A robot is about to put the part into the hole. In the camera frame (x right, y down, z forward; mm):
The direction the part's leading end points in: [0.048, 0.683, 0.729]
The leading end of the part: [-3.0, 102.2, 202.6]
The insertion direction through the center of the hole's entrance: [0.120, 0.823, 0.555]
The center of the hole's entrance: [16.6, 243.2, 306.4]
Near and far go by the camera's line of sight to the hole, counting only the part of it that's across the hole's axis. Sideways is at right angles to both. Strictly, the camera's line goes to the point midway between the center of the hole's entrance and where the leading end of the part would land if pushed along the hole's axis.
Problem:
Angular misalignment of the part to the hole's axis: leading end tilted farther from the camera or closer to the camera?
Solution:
farther
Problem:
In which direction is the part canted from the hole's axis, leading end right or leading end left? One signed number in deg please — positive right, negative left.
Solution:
-1
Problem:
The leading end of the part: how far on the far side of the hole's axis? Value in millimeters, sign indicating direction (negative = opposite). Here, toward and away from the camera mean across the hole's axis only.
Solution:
-7.4
